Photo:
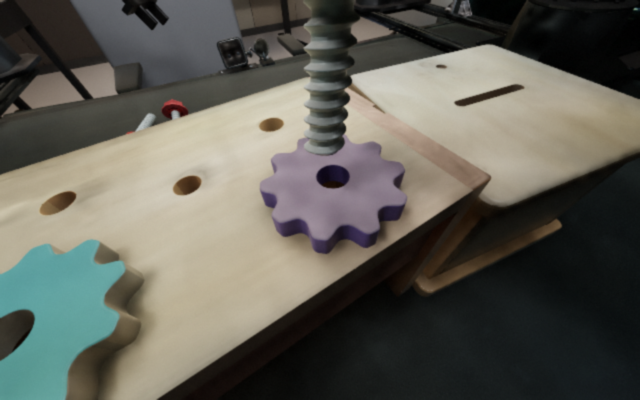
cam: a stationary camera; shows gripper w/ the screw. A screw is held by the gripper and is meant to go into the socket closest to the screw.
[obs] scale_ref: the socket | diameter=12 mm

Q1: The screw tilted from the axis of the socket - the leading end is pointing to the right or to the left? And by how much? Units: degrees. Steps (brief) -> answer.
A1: Leading end at (322, 149)
30 mm back along its center line: (329, 20)
If it were straight, that would be at (315, 25)
The difference has a component of 13.6 px to the right
At about 4.99 px/mm, that's 13.6 / 4.99 = 2.7 mm
Its tail end leans asin(2.7 / 30) = 5° that way, so its leading end points to the left
Final answer: left, 5 degrees

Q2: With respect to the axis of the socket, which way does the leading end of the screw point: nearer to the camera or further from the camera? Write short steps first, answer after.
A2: If it were straight, the screw would be seen about 52° from end-on
It's seen about 61° from end-on
Its tail end leans 61 - 52 = 9° further from the camera, so its leading end points nearer to the camera
Final answer: nearer

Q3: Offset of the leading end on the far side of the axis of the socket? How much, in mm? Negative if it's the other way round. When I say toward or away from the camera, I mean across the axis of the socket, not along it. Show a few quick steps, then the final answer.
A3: Leading end at (322, 149), socket at (332, 176)
Gap along the axis ≈ 16.7 mm
Pushed straight in, it lands at (324, 188)
Its miss has a component of 12.0 px nearer to the camera
Scale that way ≈ 2.03 px/mm
Offset = 12.0 / 2.03 = 5.9 mm
Final answer: -5.9

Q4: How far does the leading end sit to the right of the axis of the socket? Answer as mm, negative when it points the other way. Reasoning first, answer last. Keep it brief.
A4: Leading end at (322, 149), socket at (332, 176)
Gap along the axis ≈ 16.7 mm
Pushed straight in, it lands at (324, 188)
Its miss has a component of 9.2 px to the left
Scale that way ≈ 2.82 px/mm
Offset = 9.2 / 2.82 = 3.3 mm
Final answer: -3.3
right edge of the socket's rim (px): (349, 175)
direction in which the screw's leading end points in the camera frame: [-0.04, 0.75, 0.66]
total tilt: 11 degrees
